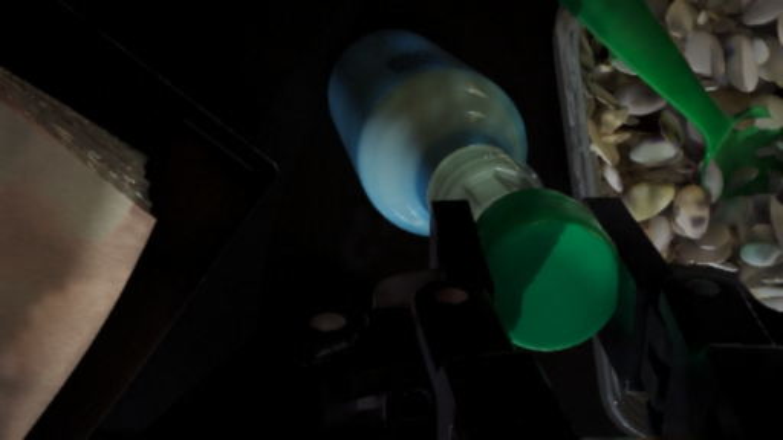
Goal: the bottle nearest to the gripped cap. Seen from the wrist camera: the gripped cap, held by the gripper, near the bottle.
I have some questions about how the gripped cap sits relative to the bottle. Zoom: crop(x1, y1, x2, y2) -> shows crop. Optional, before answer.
crop(360, 150, 590, 380)
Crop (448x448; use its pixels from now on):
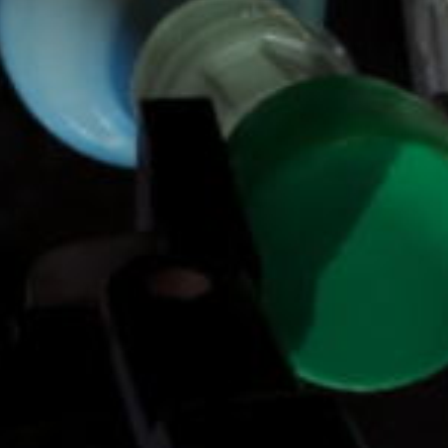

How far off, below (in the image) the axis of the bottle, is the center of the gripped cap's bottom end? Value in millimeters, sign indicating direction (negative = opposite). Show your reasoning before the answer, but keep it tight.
Leading end at [334, 197], bottle at [299, 169]
Gap along the axis ≈ 12.6 mm
Pushed straight on, it lands at [297, 154]
Its miss has a component of 15.9 px toward the top of the picture
Scale that way ≈ 8.93 px/mm
Offset = 15.9 / 8.93 = 1.8 mm
So: -1.8

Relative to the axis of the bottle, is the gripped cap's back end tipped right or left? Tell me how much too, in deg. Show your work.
Leading end at [334, 197]
10 mm back along its center line: [354, 232]
If it were straight, that would be at [368, 235]
The difference has a component of 13.5 px left
At about 10.42 px/mm, that's 13.5 / 10.42 = 1.3 mm
Its back end leans asin(1.3 / 10) = 7° that way, so its leading end points right
So: left, 7°

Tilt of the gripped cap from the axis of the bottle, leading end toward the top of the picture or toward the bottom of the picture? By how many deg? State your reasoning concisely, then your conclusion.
Leading end at [334, 197]
10 mm back along its center line: [354, 232]
If it were straight, that would be at [368, 235]
The difference has a component of 4.2 px toward the top of the picture
At about 10.04 px/mm, that's 4.2 / 10.04 = 0.4 mm
Its back end leans asin(0.4 / 10) = 2° that way, so its leading end points toward the bottom of the picture
So: down, 2°
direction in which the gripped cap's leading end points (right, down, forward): [-0.03, -0.29, 0.96]
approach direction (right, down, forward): [-0.16, -0.32, 0.93]
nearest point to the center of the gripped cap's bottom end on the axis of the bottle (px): [336, 213]
